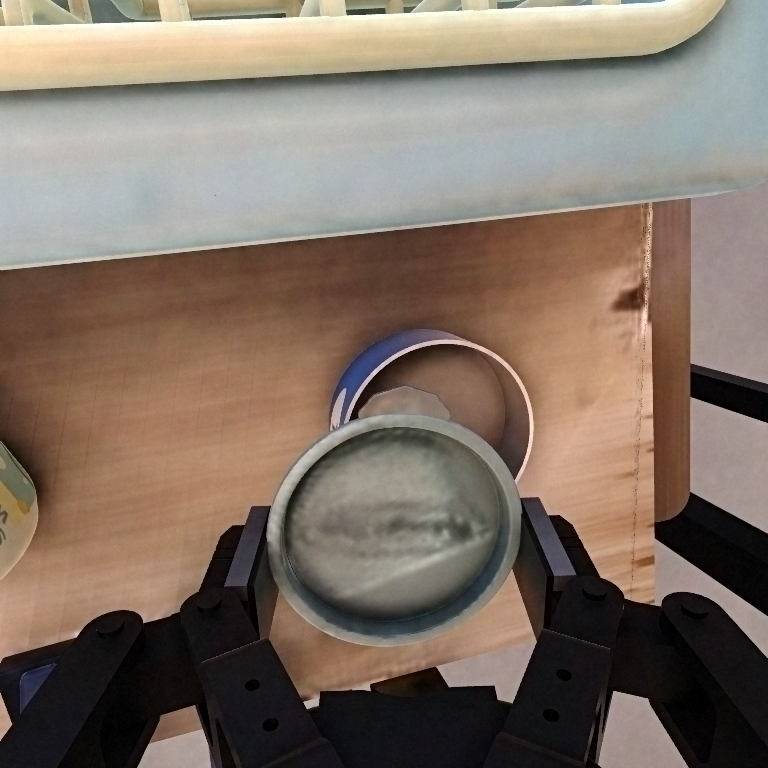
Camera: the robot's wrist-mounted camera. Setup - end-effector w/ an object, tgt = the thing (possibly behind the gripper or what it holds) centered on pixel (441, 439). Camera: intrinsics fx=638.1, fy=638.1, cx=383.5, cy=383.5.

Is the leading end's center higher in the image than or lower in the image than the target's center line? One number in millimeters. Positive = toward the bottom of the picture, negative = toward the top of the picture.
13.1
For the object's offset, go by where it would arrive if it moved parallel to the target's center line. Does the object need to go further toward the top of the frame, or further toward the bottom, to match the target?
Further toward the top
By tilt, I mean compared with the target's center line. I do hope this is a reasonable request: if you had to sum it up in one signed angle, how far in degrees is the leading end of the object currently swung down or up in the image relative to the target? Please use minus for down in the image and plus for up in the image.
+3°
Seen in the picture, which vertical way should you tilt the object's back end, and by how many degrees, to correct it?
Up, 3°
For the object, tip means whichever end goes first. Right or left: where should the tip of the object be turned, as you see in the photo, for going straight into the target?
left
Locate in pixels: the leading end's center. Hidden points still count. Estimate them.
(393,521)
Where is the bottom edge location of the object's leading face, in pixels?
(392,613)
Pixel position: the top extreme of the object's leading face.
(394,420)
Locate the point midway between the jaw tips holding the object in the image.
(396,532)
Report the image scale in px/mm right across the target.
3.1
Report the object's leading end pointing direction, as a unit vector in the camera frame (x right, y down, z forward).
[-0.12, -0.28, 0.95]
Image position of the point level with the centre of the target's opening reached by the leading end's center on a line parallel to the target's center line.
(371,486)
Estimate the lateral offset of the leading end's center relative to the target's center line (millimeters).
25.4
